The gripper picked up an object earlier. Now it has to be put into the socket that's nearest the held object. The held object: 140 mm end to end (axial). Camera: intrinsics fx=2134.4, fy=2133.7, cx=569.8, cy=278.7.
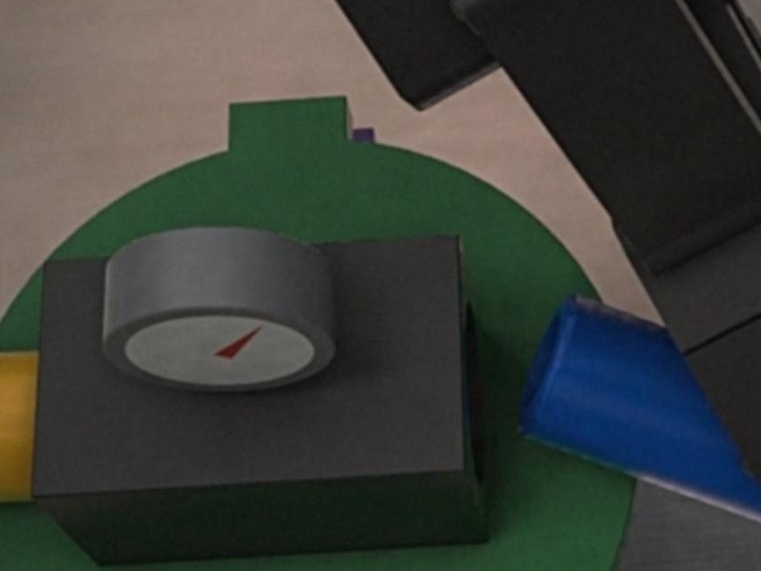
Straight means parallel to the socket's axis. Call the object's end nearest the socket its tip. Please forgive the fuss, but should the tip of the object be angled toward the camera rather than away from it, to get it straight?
No
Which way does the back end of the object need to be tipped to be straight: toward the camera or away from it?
The back end needs to be tipped toward the camera.
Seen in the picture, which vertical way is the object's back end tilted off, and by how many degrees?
Down, 23°
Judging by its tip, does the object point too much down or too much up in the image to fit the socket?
up
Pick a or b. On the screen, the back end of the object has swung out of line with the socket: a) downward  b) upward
a
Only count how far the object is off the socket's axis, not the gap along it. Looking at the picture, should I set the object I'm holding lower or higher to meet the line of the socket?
lower
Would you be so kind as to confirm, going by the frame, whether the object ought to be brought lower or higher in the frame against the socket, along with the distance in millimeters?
Lower, 4 mm
